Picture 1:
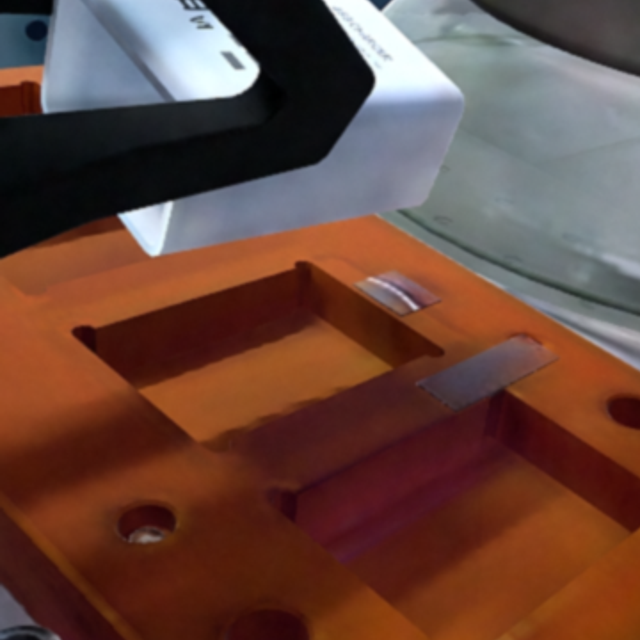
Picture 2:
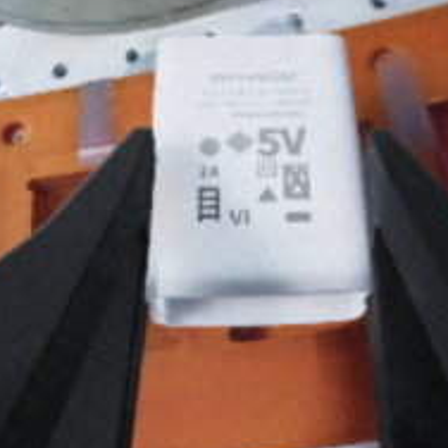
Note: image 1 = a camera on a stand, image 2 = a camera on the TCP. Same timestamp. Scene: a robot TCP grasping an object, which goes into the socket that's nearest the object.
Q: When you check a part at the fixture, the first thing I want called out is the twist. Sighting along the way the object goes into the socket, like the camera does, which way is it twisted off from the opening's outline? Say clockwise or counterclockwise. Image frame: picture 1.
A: clockwise

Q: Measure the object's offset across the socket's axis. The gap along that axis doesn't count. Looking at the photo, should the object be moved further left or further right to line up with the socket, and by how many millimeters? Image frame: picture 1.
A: Further right, 4.8 mm

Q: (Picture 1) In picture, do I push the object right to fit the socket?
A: Yes

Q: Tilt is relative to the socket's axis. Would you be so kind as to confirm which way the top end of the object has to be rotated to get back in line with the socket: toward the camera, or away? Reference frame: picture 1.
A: Away

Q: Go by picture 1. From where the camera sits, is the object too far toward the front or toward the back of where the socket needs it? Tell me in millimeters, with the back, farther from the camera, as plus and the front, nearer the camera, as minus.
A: +1.8 mm

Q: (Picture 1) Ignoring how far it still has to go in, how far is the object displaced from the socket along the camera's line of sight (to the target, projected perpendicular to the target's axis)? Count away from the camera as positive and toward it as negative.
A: +1.8 mm

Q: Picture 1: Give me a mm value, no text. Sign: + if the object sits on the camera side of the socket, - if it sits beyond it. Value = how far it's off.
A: -1.8

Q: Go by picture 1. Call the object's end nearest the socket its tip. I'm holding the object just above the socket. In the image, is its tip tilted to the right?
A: No
